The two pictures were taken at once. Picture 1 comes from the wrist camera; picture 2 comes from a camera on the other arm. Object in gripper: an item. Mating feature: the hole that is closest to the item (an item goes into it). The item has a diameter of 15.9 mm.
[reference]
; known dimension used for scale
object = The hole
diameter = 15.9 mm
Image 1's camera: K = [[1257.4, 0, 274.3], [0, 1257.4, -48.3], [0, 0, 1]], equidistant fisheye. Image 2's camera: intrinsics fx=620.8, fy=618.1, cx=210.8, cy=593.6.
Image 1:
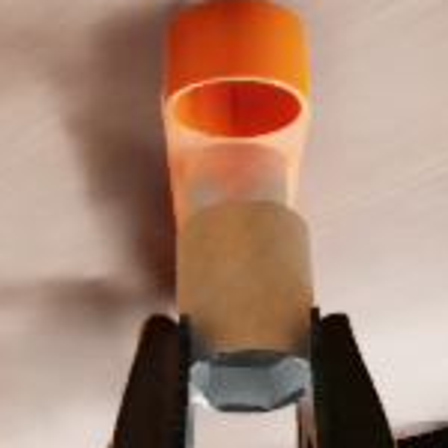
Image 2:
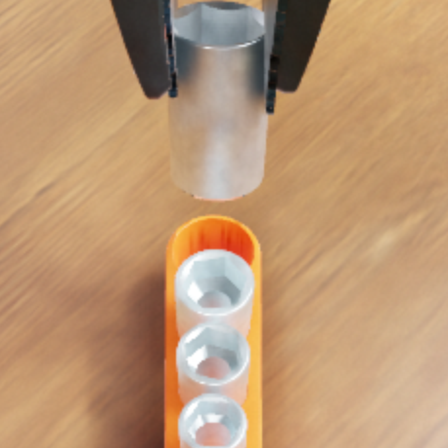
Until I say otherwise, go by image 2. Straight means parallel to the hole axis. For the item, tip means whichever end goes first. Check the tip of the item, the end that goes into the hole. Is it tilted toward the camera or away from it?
Toward the camera
